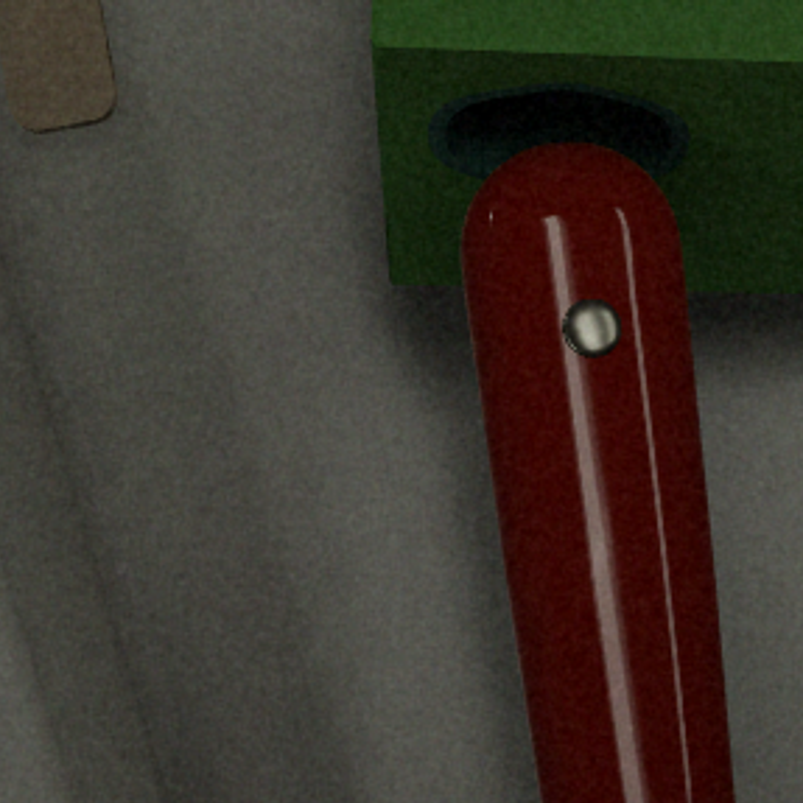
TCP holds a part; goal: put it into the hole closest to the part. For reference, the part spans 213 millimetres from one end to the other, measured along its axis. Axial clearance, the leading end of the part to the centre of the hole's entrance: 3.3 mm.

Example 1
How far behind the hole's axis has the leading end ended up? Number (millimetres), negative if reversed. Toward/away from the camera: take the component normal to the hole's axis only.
-3.9

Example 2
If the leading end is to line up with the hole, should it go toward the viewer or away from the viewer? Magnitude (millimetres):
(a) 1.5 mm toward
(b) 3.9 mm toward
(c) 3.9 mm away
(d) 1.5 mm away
c

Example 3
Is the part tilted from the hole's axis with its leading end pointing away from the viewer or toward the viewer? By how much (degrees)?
toward, 20 degrees

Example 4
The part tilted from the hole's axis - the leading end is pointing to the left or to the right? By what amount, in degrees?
left, 6 degrees
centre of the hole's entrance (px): (559, 140)
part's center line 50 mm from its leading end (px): (629, 731)
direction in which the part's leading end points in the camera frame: [-0.12, -0.99, 0.00]
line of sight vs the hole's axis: 53 degrees
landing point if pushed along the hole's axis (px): (557, 111)
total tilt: 21 degrees
